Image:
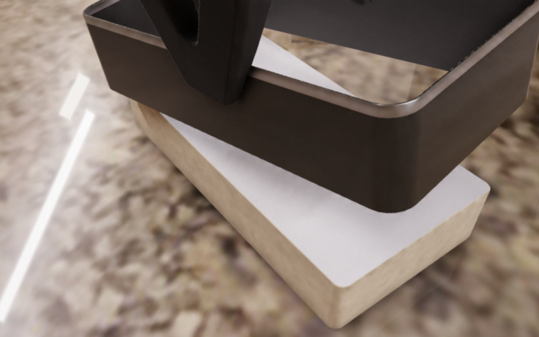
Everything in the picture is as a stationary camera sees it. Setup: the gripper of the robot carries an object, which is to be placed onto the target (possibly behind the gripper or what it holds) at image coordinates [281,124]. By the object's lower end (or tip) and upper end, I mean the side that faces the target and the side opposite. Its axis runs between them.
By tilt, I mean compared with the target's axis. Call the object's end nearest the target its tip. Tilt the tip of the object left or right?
Left
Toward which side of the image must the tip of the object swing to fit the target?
Left
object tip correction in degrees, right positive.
-8
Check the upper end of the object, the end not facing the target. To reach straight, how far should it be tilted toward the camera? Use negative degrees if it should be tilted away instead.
6°
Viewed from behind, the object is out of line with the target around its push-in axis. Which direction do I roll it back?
Clockwise
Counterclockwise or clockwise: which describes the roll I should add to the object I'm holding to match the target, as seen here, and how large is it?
Clockwise, 9°.
